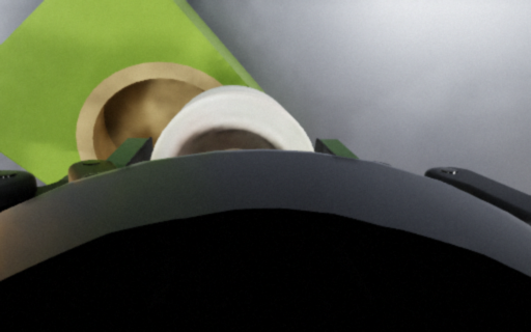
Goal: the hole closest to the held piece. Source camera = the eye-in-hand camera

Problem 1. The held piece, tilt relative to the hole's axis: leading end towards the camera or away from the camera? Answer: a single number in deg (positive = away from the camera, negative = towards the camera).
16
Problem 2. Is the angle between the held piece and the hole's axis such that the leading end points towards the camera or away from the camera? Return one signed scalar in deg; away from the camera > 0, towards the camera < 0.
16
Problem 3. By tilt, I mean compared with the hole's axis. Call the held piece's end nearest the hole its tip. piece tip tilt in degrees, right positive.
5
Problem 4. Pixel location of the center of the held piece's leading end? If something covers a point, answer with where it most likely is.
(233, 150)
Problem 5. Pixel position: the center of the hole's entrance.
(166, 144)
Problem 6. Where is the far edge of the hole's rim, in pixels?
(171, 201)
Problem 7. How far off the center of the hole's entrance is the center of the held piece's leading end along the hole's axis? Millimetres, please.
9 mm
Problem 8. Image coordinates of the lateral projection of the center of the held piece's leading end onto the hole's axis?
(165, 154)
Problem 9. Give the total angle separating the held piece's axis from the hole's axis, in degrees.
16°
